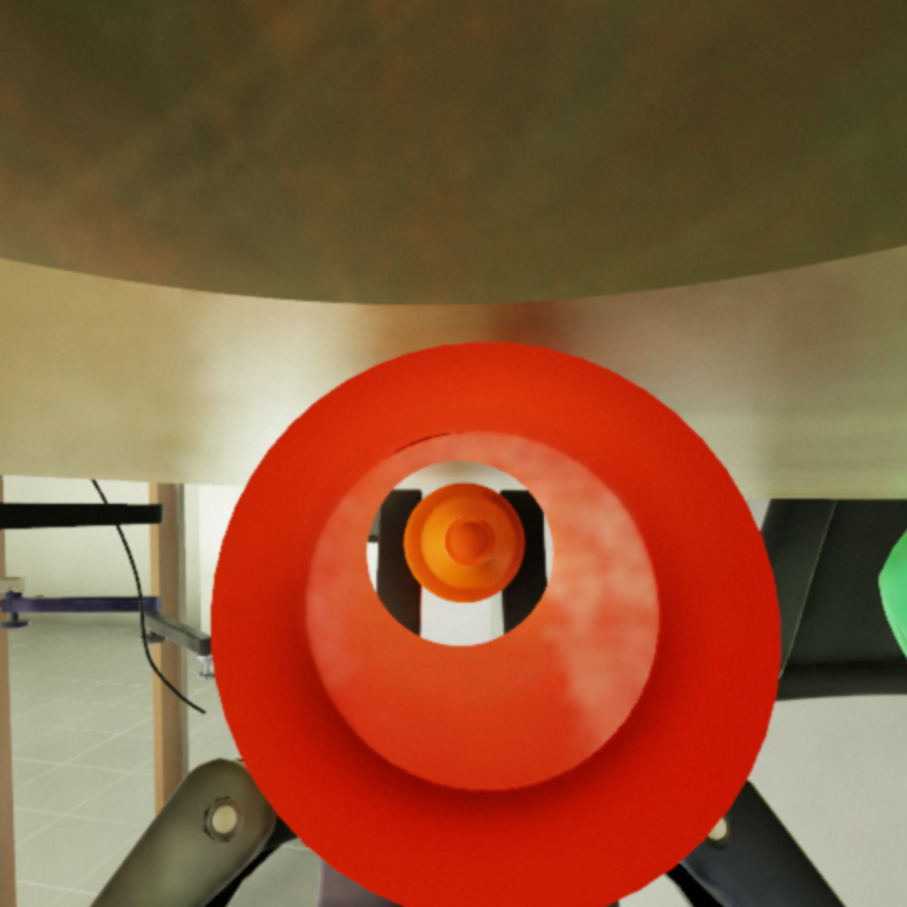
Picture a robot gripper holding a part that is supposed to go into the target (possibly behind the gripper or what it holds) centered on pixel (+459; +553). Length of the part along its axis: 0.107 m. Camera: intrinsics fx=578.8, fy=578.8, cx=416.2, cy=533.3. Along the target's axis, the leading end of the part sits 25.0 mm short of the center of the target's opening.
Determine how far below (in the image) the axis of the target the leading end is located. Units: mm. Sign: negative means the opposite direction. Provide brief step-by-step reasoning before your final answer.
Leading end at (472, 539), target at (459, 553)
Gap along the axis ≈ 25.0 mm
Pushed straight in, it lands at (490, 558)
Its miss has a component of 5.1 px toward the bottom of the picture
Scale that way ≈ 15.11 px/mm
Offset = 5.1 / 15.11 = 0.3 mm
Final answer: +0.3

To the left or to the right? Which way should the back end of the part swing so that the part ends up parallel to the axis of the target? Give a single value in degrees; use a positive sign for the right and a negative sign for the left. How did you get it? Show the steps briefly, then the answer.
Leading end at (472, 539)
50 mm back along its center line: (456, 545)
If it were straight, that would be at (459, 527)
The difference has a component of 3.5 px to the left
At about 5.13 px/mm, that's 3.5 / 5.13 = 0.7 mm
Its back end leans asin(0.7 / 50) = 1° that way, so its leading end points to the right
Final answer: +1

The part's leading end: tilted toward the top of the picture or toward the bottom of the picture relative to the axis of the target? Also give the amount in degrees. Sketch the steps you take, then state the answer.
Leading end at (472, 539)
50 mm back along its center line: (456, 545)
If it were straight, that would be at (459, 527)
The difference has a component of 18.5 px toward the bottom of the picture
At about 5.12 px/mm, that's 18.5 / 5.12 = 3.6 mm
Its back end leans asin(3.6 / 50) = 4° that way, so its leading end points toward the top of the picture
Final answer: Up, 4°

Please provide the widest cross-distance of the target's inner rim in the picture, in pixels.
186 px

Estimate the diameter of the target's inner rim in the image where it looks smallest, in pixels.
182 px

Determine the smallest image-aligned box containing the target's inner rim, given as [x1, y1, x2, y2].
[368, 462, 551, 644]

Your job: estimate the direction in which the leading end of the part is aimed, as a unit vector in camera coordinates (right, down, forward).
[-0.03, -0.03, -1.00]

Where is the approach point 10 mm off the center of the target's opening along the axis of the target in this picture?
(456, 544)

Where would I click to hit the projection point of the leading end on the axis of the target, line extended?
(453, 536)

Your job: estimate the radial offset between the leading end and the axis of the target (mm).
2.1 mm
